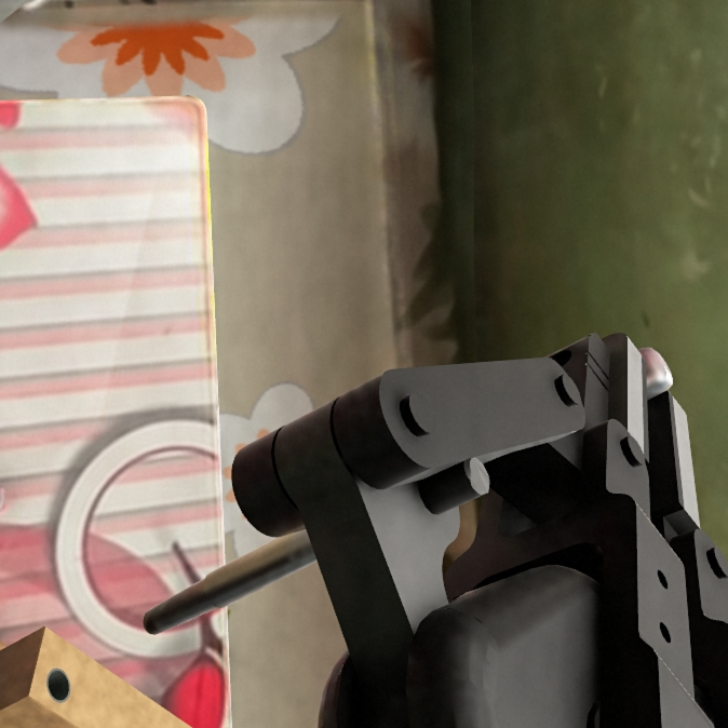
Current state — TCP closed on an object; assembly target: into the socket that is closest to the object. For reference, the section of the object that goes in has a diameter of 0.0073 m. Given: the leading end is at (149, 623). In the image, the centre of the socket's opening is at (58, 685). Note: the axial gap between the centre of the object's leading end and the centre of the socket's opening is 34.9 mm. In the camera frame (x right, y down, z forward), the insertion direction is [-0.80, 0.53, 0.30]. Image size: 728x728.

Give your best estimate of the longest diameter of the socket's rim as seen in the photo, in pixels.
30 px
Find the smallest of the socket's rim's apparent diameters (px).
20 px
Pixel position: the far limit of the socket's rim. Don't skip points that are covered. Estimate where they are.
(67, 680)
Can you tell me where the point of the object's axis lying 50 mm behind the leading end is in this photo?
(284, 555)
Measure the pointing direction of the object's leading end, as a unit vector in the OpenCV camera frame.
[-0.75, 0.53, 0.40]
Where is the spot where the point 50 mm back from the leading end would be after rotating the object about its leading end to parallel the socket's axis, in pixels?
(294, 548)
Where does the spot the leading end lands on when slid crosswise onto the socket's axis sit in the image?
(151, 637)
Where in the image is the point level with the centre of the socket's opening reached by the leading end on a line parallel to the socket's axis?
(57, 671)
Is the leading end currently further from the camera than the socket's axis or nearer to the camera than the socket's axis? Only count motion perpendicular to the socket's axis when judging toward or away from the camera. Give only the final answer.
Further
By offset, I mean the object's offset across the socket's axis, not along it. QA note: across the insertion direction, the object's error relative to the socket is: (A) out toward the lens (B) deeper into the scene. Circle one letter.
B
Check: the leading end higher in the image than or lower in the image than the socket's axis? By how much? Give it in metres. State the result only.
Higher, 0.0033 m
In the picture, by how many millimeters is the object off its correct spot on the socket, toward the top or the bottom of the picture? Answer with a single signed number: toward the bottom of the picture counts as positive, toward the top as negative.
-3.3 mm
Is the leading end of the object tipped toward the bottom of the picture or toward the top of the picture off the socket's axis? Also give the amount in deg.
Up, 1°
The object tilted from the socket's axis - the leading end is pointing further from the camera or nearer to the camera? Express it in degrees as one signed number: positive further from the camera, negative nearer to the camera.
7
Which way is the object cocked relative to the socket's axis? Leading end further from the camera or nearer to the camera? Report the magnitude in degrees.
Further, 7°
